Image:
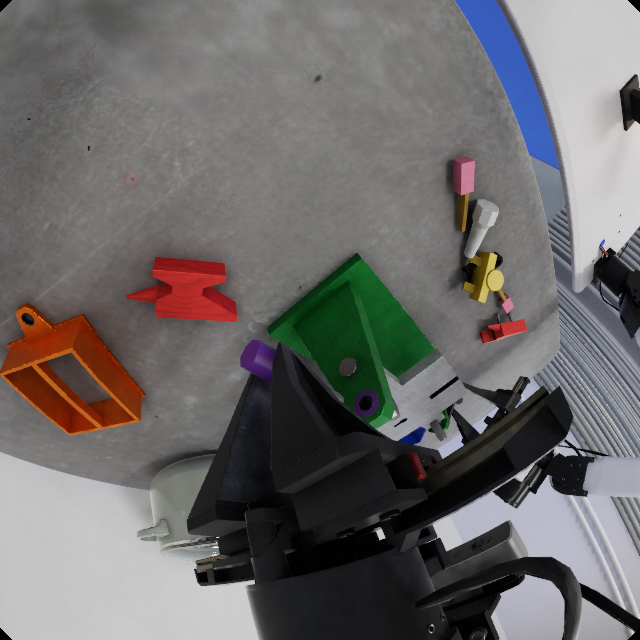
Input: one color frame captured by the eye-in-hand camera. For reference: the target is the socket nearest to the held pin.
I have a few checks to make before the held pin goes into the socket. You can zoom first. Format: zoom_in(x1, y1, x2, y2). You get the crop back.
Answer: zoom_in(300, 360, 400, 460)
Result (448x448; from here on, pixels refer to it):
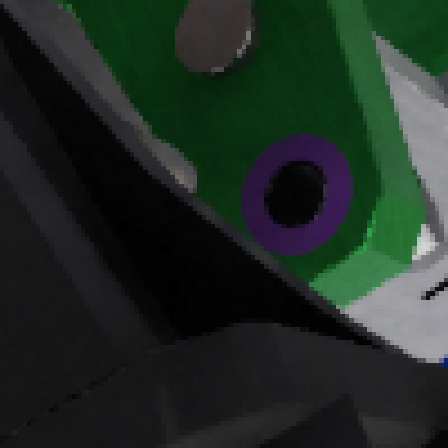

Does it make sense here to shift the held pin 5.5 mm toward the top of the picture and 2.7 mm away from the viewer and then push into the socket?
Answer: No. Tilt the held pin's rear end 2 deg toward the bottom of the picture and 8 deg toward the viewer, pivoting on its leading end. Then make that move, and guide it straight in.

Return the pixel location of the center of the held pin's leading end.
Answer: (179, 186)

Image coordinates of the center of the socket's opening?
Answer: (296, 194)

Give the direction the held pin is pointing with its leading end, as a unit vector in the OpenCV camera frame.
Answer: [0.68, 0.49, 0.55]

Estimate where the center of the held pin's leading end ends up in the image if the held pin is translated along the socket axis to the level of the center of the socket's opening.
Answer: (294, 235)
